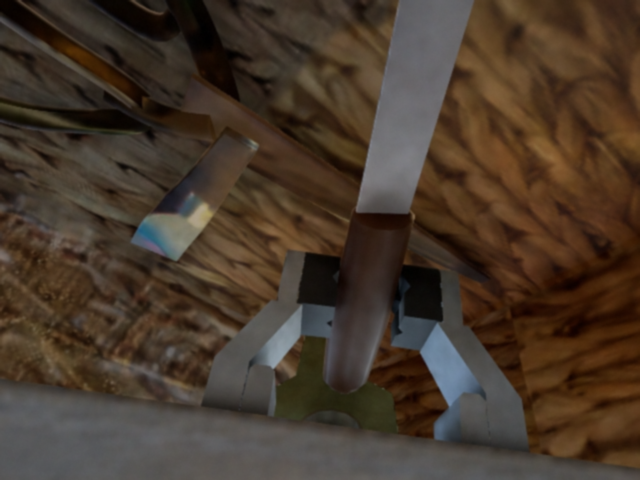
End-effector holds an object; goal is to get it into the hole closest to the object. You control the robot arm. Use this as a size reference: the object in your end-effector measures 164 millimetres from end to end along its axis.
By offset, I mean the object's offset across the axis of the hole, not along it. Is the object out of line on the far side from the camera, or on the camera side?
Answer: On the far side from the camera, 12.7 mm.

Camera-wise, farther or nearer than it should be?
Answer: Farther
